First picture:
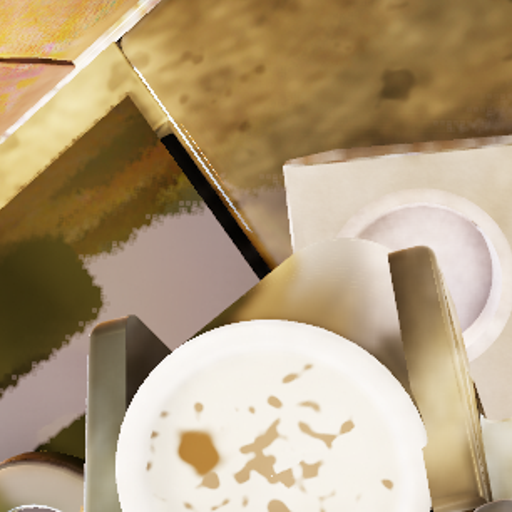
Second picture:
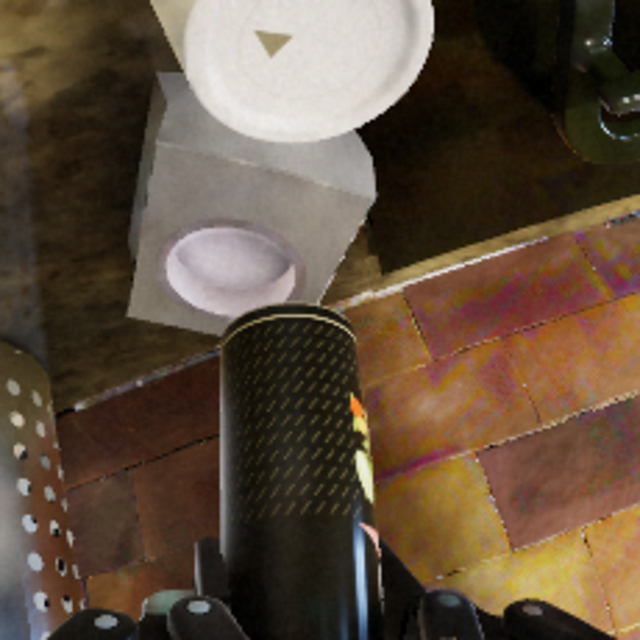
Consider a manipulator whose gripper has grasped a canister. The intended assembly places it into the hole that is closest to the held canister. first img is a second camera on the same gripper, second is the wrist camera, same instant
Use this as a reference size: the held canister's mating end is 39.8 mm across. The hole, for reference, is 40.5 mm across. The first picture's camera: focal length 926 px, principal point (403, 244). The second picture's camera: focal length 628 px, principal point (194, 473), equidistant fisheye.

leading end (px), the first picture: (347, 325)
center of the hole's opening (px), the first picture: (421, 283)
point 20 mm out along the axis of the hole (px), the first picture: (430, 300)
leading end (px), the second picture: (288, 341)
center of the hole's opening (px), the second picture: (230, 274)
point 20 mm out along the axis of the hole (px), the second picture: (224, 323)
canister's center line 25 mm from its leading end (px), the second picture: (294, 417)
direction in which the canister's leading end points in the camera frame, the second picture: [0.00, -0.93, 0.37]
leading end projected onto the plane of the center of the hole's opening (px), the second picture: (291, 283)
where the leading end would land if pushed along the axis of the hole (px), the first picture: (345, 303)
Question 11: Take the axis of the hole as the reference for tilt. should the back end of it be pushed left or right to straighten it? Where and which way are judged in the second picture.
left
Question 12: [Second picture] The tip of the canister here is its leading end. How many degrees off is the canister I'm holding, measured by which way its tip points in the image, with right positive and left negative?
-7°
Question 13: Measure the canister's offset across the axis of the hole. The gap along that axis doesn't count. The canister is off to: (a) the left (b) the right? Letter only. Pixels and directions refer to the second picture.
b
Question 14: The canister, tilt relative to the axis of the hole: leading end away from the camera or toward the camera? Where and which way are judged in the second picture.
toward
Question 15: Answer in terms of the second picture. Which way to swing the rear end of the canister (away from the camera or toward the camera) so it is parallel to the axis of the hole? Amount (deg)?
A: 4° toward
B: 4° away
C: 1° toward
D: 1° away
A
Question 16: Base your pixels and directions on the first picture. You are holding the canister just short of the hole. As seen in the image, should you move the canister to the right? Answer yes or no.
Yes
